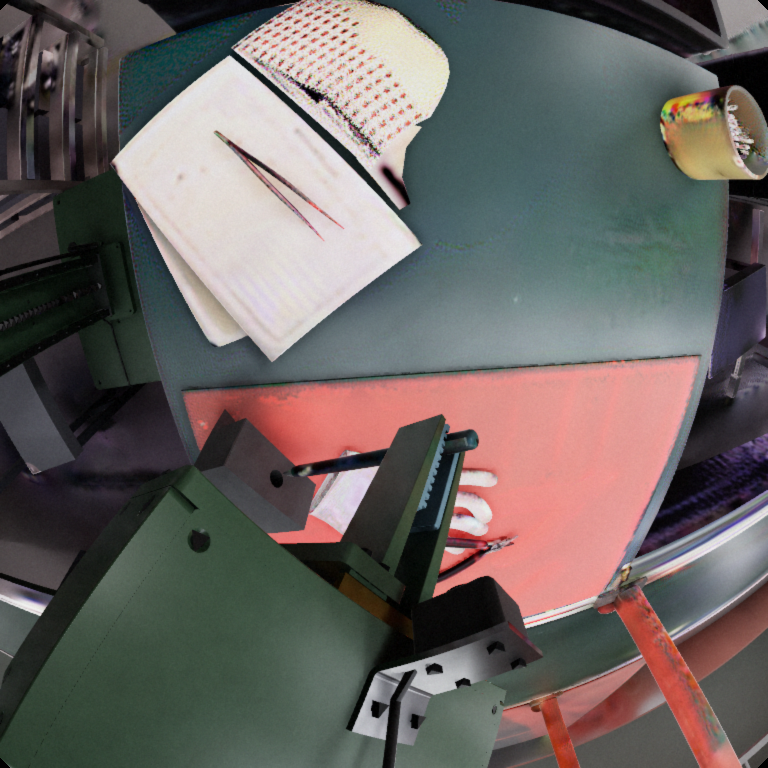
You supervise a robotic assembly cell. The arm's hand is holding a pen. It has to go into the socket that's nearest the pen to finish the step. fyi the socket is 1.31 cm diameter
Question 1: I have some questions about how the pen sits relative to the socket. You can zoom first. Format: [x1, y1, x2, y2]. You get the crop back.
[230, 430, 330, 530]
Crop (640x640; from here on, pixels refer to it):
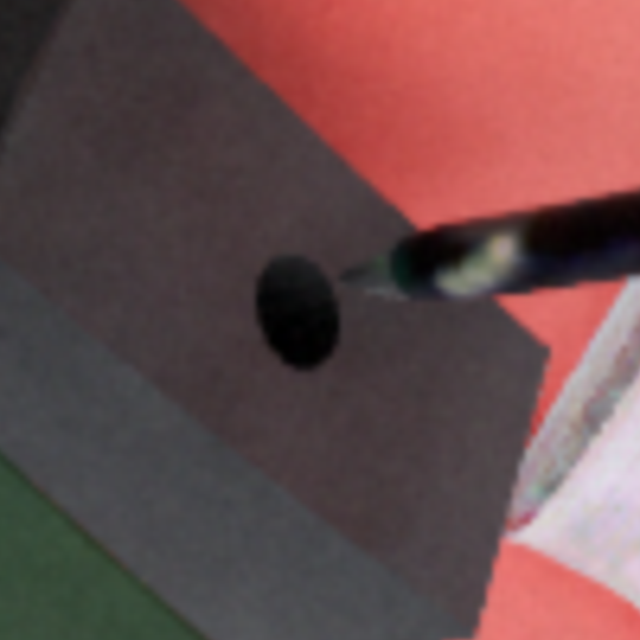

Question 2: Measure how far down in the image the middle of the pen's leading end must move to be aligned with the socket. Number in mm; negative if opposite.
2.2

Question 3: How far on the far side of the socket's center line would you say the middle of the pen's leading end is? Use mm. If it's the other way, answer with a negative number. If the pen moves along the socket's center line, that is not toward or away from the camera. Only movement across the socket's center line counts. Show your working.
Leading end at x=345, y=278, socket at x=298, y=311
Gap along the axis ≈ 10.8 mm
Pushed straight in, it lands at x=274, y=295
Its miss has a component of 19.3 px toward the camera
Scale that way ≈ 6.29 px/mm
Offset = 19.3 / 6.29 = 3.1 mm
Final answer: -3.1

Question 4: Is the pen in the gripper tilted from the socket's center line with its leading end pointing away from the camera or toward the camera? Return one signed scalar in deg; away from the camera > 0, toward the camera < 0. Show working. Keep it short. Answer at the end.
If it were straight, the pen would be seen about 48° from end-on
It's seen about 33° from end-on
Its tail end leans 48 - 33 = 15° toward the camera, so its leading end points away from the camera
Final answer: 15

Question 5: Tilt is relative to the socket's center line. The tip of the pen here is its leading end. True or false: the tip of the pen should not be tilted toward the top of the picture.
True
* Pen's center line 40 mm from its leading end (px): x=579, y=242
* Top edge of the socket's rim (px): x=284, y=252
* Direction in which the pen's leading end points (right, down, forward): [-0.74, 0.26, 0.62]
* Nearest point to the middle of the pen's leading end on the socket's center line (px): x=369, y=295
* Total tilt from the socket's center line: 15°
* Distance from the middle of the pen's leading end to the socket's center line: 3.8 mm
